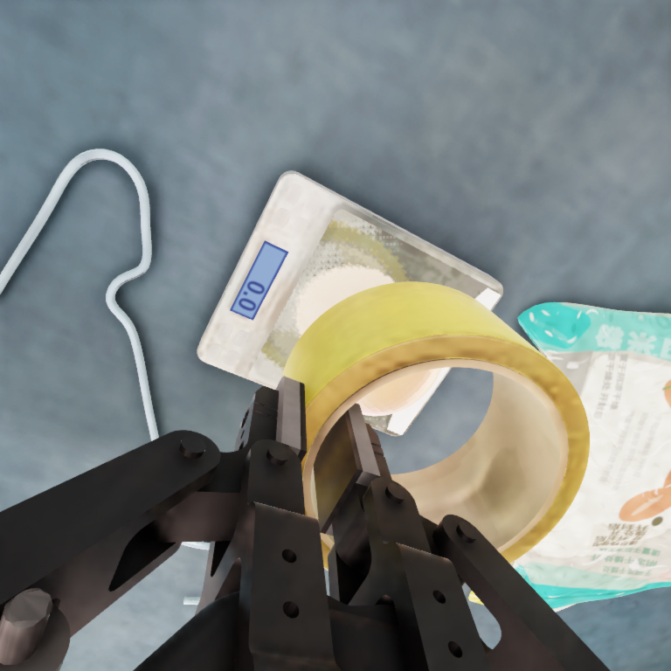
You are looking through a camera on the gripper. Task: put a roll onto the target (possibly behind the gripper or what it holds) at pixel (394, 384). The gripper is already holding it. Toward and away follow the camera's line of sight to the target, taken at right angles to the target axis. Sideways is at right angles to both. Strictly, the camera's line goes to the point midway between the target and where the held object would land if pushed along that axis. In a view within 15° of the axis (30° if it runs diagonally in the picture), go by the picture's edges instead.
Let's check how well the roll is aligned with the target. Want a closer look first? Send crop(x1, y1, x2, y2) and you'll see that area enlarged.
crop(150, 210, 490, 550)
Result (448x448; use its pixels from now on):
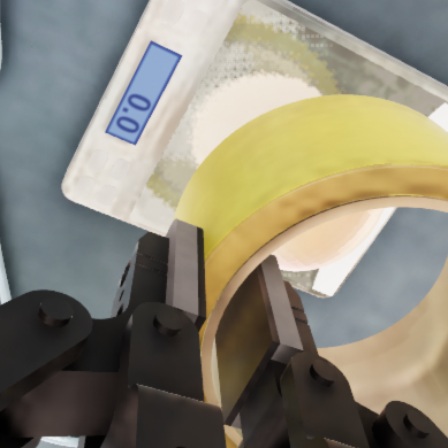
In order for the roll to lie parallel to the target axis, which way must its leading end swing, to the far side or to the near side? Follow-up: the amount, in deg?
1° to the near side
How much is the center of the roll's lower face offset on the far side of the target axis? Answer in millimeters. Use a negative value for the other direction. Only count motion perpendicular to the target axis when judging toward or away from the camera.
6.4
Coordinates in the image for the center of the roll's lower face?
(329, 246)
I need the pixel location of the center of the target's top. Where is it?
(322, 229)
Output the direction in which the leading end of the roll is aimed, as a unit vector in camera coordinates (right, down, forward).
[-0.10, -0.39, 0.92]
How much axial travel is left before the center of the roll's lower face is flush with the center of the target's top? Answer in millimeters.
1.0 mm
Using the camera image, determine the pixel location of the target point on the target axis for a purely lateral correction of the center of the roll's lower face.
(323, 231)
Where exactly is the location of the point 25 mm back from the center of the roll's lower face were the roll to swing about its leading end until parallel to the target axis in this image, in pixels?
(349, 292)
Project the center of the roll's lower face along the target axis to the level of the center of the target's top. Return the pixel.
(328, 245)
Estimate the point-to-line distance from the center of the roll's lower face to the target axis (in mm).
6.4
